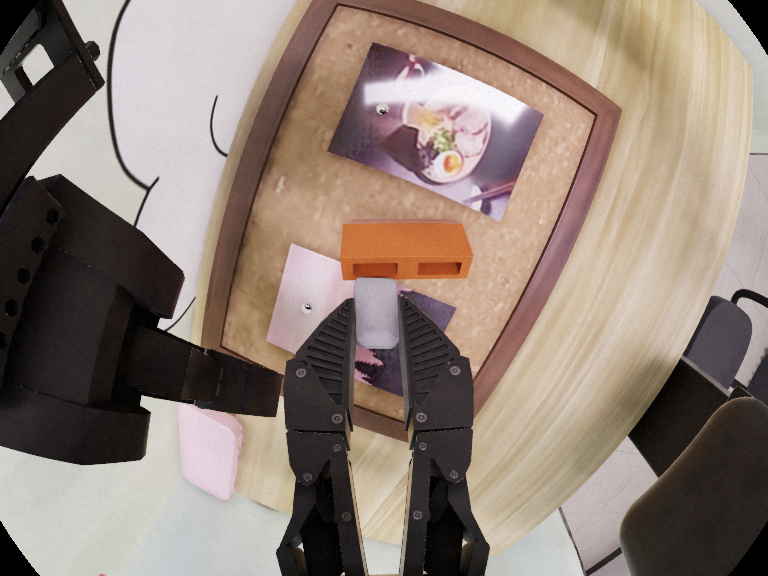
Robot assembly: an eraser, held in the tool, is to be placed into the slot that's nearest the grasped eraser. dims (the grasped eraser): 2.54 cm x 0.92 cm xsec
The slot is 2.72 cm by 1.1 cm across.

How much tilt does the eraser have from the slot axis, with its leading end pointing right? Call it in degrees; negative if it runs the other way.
-1

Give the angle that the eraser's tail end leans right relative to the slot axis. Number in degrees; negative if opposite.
+1

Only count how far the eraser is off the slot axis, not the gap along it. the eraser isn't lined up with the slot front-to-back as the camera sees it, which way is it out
back, away from the camera

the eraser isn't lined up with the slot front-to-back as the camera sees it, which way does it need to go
forward, toward the camera

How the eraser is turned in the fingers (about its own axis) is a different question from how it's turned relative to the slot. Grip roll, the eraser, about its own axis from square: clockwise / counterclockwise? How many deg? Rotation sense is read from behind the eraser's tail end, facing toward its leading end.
Clockwise, 8°

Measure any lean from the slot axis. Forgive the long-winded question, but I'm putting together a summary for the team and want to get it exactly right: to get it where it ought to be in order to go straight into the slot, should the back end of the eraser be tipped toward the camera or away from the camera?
Toward

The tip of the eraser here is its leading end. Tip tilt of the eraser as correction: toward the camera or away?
As correction, the tip should be tilted 8° away from the camera.

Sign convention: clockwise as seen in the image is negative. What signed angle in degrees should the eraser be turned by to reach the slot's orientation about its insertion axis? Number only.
8

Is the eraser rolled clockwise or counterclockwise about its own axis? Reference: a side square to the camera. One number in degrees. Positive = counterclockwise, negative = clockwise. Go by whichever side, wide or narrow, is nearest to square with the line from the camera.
-9
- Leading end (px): [374, 281]
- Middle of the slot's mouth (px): [375, 269]
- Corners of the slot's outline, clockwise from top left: [352, 263], [397, 262], [397, 275], [353, 276]
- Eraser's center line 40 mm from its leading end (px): [377, 341]
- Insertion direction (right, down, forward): [-0.03, -0.76, 0.65]
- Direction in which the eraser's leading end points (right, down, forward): [-0.05, -0.84, 0.54]
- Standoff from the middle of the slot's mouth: 4.1 mm
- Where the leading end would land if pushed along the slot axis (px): [374, 276]
